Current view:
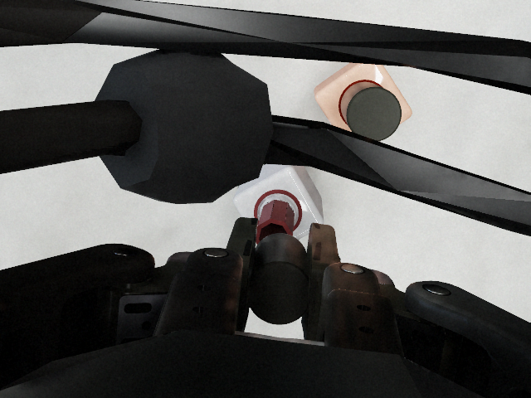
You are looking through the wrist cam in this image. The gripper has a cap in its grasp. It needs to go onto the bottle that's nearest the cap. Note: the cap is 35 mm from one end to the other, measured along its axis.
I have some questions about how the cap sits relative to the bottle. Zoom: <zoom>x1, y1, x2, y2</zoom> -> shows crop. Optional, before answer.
<zoom>190, 210, 340, 360</zoom>
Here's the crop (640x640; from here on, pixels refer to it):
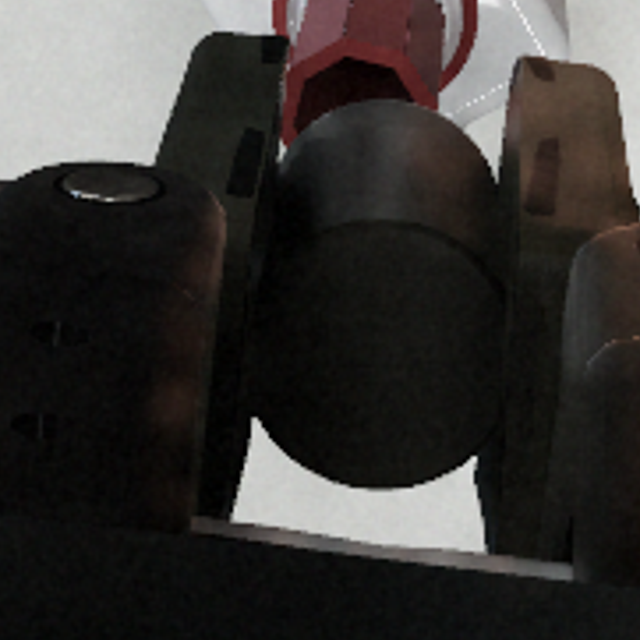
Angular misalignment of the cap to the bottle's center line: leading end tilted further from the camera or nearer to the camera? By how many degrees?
4° further
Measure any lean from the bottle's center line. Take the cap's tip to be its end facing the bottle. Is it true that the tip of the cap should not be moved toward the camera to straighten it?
No
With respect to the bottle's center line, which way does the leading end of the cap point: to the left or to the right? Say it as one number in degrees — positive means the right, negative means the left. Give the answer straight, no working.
-1
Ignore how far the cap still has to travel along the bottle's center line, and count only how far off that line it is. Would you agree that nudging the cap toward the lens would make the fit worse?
No
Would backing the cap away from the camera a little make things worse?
Yes
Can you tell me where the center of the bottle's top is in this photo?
(357, 117)
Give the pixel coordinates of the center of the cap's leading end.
(383, 213)
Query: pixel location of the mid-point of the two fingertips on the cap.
(387, 208)
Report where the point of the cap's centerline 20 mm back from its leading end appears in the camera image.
(382, 290)
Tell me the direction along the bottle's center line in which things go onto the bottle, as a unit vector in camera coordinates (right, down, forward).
[0.06, -0.22, 0.97]
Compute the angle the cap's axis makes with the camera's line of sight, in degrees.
14
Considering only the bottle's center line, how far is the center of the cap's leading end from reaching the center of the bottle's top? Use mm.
14 mm
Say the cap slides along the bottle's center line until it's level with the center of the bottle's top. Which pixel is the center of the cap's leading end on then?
(391, 155)
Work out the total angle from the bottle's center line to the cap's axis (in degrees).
5
